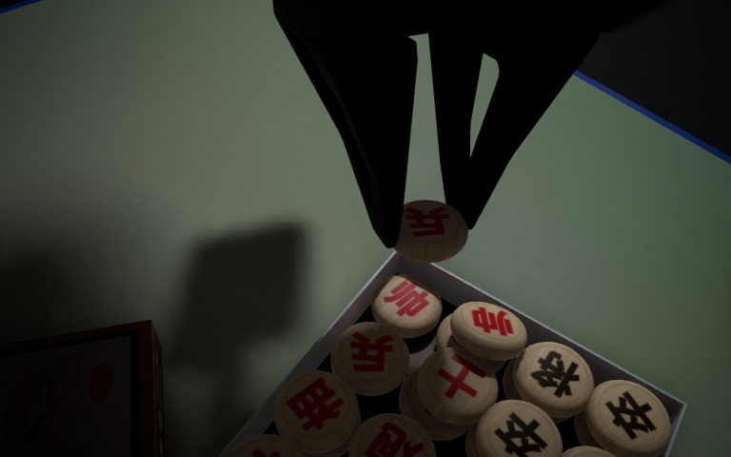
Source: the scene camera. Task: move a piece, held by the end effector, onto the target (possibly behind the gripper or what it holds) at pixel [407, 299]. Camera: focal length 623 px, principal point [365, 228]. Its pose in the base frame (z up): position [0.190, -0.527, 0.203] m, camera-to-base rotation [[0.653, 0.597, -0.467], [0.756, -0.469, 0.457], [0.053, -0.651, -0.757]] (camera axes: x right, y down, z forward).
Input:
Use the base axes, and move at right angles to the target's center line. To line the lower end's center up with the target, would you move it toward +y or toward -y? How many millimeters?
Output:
-y, 1.9 mm
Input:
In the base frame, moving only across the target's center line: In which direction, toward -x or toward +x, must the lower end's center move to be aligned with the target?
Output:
-x
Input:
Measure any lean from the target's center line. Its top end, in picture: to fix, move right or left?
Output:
right
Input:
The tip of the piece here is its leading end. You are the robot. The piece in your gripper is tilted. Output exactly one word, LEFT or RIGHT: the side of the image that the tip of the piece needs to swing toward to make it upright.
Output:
LEFT
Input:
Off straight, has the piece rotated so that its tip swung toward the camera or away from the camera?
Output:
Toward the camera
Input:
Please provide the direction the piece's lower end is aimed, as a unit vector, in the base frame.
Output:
[0.16, -0.06, -0.99]
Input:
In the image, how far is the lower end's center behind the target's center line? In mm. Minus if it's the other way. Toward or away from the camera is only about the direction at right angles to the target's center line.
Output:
0.6
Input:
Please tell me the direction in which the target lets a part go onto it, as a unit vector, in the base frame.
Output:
[0.00, 0.00, -1.00]
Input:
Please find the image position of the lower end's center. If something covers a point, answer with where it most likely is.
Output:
[426, 239]
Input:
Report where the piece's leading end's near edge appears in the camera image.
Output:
[420, 265]
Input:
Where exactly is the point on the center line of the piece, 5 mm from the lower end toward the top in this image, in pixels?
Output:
[427, 228]
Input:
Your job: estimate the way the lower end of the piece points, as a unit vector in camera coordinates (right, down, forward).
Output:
[0.00, 0.76, 0.65]
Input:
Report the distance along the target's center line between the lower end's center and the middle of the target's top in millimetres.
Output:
35.1 mm
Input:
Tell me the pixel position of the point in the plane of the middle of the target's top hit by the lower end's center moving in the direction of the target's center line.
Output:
[414, 299]
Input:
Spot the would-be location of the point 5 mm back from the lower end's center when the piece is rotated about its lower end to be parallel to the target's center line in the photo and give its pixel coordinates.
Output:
[428, 229]
